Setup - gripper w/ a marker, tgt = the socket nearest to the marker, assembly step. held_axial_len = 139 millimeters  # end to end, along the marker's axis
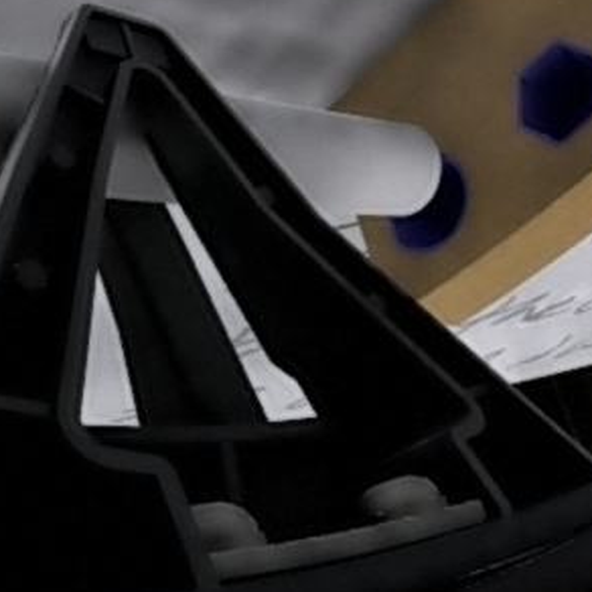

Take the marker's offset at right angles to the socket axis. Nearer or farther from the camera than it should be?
nearer
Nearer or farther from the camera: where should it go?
farther
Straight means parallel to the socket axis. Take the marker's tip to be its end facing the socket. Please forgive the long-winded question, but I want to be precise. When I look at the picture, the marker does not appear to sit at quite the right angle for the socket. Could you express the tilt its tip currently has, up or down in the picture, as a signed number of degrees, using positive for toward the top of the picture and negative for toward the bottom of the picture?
+7°
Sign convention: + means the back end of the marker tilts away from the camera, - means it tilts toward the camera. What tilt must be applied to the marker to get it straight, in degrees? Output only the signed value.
+2
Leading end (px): (409, 170)
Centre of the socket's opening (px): (425, 203)
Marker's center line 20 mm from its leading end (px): (336, 163)
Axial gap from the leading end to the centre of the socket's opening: 13 mm
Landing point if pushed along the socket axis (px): (447, 182)
